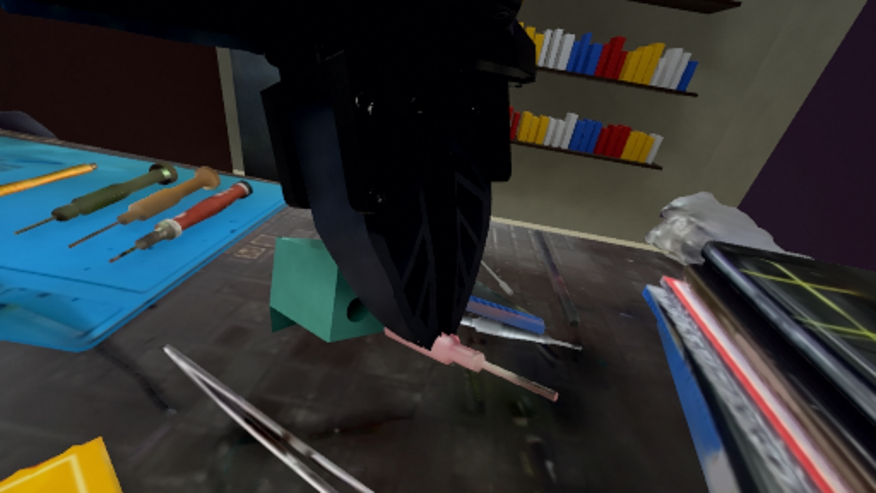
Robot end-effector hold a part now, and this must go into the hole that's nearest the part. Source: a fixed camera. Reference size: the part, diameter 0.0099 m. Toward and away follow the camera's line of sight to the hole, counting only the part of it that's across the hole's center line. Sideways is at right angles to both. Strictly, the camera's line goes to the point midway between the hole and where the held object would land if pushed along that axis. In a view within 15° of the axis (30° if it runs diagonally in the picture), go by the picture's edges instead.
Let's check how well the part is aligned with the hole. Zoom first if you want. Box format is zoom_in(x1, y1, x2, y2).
zoom_in(310, 250, 490, 430)
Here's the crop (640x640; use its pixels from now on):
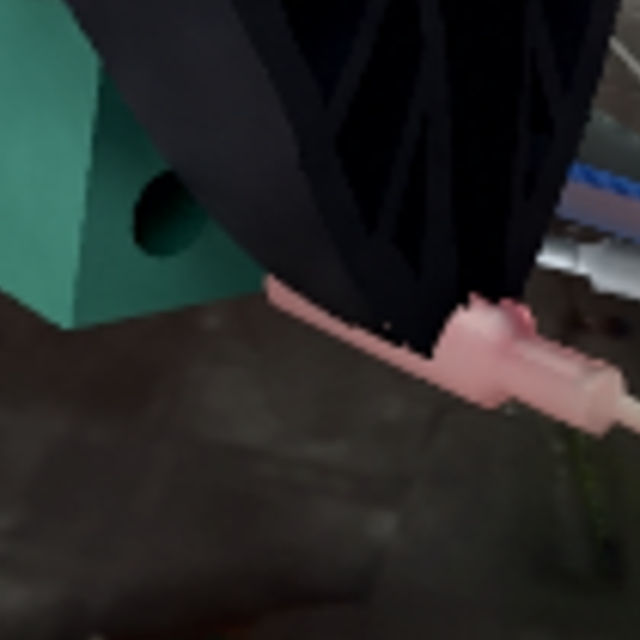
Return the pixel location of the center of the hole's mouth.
[172, 212]
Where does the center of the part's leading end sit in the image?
[300, 266]
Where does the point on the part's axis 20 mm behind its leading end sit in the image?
[435, 326]
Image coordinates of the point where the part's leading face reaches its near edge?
[271, 253]
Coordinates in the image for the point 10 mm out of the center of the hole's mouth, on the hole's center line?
[224, 236]
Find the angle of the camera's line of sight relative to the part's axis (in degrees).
48
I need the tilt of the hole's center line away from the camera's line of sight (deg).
40
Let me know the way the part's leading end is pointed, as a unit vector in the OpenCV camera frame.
[-0.76, -0.15, 0.63]
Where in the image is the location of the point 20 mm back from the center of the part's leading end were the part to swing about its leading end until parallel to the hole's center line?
[431, 326]
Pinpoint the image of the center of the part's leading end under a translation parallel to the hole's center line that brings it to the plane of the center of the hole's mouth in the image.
[206, 223]
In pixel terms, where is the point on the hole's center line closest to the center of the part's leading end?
[266, 256]
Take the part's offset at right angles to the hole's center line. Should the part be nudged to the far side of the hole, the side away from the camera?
No
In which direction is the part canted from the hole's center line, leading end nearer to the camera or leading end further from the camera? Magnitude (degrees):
2° nearer
